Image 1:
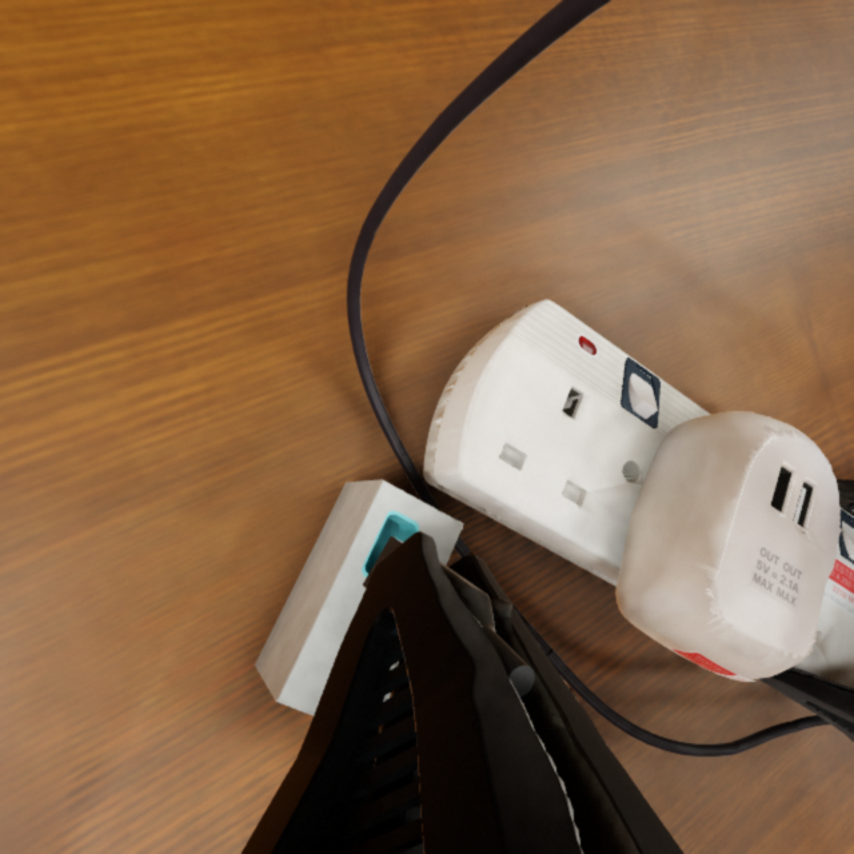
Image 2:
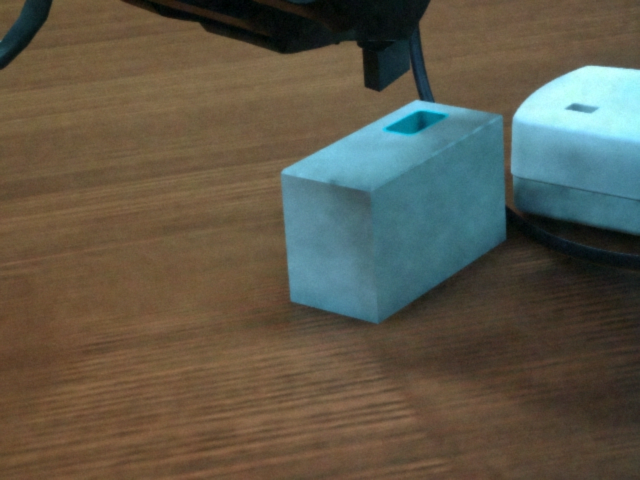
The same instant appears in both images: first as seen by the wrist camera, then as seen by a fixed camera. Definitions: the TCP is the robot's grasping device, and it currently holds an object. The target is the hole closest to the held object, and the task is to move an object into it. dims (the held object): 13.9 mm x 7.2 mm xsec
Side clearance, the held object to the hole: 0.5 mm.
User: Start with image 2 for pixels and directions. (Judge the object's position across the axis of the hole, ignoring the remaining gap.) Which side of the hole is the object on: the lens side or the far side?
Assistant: the lens side
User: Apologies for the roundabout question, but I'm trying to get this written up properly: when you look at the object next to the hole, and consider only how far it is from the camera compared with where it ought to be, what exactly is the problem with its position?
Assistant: It's too close to the camera
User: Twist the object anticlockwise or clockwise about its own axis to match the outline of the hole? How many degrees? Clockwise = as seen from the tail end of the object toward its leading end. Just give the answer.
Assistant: 2° anticlockwise
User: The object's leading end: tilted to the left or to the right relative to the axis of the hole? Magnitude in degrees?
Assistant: 0°
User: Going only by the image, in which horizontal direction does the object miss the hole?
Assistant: Leftward
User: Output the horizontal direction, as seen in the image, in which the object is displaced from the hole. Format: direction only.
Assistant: left
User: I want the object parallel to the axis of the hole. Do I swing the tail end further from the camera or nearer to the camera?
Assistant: Further
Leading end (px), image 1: [385, 564]
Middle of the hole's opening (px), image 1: [391, 548]
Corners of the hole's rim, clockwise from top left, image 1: [390, 511], [418, 527], [392, 585], [362, 571]
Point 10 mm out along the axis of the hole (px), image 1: [407, 552]
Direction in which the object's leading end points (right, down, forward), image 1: [-0.43, -0.11, 0.90]
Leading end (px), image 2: [387, 77]
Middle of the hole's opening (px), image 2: [415, 122]
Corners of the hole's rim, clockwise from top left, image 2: [382, 129], [419, 110], [448, 115], [412, 135]
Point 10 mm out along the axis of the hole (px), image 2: [413, 81]
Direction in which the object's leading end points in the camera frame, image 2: [0.07, 0.81, 0.58]
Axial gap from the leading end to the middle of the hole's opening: 11.5 mm
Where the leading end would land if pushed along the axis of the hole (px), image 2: [390, 125]
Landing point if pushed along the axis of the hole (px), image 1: [367, 559]
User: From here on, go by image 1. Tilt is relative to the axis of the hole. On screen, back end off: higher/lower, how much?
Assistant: Lower, 11°
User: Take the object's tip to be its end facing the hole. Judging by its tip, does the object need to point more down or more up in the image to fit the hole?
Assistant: down
